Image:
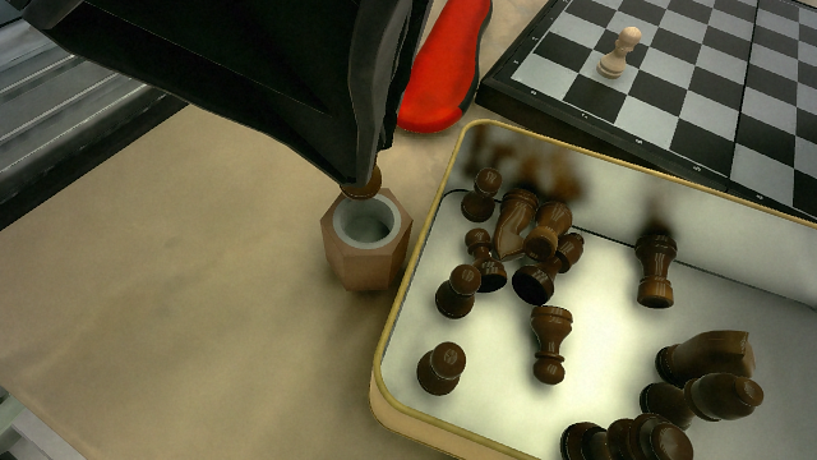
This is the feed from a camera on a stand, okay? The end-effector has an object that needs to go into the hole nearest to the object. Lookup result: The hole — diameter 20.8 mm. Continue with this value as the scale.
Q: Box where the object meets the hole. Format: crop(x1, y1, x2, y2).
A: crop(290, 110, 460, 280)
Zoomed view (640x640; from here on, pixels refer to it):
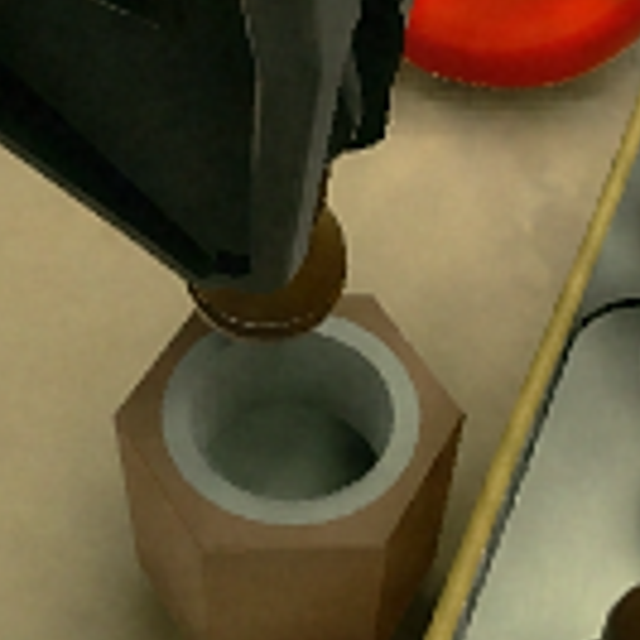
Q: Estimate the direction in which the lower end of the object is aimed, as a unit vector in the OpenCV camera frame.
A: [-0.11, 0.33, 0.94]
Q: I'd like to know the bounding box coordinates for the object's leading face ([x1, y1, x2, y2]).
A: [187, 210, 342, 350]
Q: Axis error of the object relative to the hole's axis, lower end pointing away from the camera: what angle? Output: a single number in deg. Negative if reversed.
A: 12
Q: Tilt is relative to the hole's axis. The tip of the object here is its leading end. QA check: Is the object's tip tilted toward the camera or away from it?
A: The tip is tilted 12° away from the camera.
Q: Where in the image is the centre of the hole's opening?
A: (292, 412)
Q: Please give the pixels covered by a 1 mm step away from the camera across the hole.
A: 8.3
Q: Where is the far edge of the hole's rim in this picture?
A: (292, 329)
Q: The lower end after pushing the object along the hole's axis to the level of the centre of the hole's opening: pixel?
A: (265, 315)
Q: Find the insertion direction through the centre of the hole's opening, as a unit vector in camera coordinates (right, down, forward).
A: [-0.11, 0.52, 0.85]
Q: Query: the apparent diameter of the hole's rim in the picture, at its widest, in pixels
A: 205
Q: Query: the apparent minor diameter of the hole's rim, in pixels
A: 170
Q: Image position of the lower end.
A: (265, 279)
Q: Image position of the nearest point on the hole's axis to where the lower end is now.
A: (292, 377)
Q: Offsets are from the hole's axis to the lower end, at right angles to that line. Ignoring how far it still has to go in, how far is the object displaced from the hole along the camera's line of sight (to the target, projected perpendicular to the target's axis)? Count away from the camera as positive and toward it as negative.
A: +12.1 mm
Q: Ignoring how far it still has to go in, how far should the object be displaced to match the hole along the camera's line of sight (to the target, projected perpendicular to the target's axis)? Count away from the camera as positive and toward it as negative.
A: -12.1 mm
